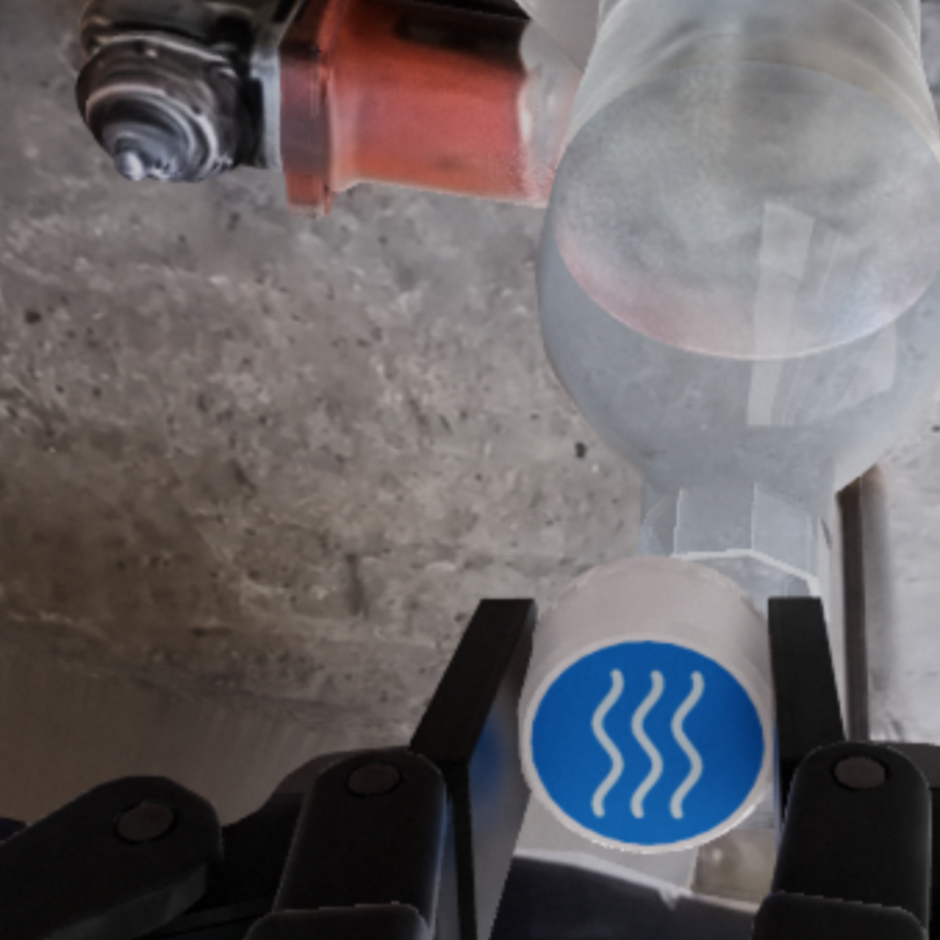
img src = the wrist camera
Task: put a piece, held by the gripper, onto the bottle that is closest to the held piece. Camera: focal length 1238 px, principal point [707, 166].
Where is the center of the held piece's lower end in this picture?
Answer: [653, 670]

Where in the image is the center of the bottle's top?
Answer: [732, 605]

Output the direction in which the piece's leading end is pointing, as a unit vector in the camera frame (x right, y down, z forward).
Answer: [0.02, -0.21, 0.98]

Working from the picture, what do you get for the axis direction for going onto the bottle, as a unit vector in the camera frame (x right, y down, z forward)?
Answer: [0.07, -0.63, 0.77]

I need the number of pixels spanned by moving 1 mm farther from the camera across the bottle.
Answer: 4.2

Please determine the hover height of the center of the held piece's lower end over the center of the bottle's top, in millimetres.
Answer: 10.1

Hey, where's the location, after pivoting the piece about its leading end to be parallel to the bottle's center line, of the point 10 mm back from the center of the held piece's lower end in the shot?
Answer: [645, 750]

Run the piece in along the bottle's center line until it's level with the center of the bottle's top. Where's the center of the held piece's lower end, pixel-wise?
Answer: [661, 597]

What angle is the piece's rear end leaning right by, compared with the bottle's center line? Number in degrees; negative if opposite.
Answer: 0.9

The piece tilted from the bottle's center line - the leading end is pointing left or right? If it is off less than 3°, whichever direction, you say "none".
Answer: none

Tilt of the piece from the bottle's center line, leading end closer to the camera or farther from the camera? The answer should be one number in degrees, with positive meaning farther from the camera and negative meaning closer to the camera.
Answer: 27.3

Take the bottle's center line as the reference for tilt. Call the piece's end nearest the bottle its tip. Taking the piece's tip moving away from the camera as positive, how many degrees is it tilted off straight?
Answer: 27.3°
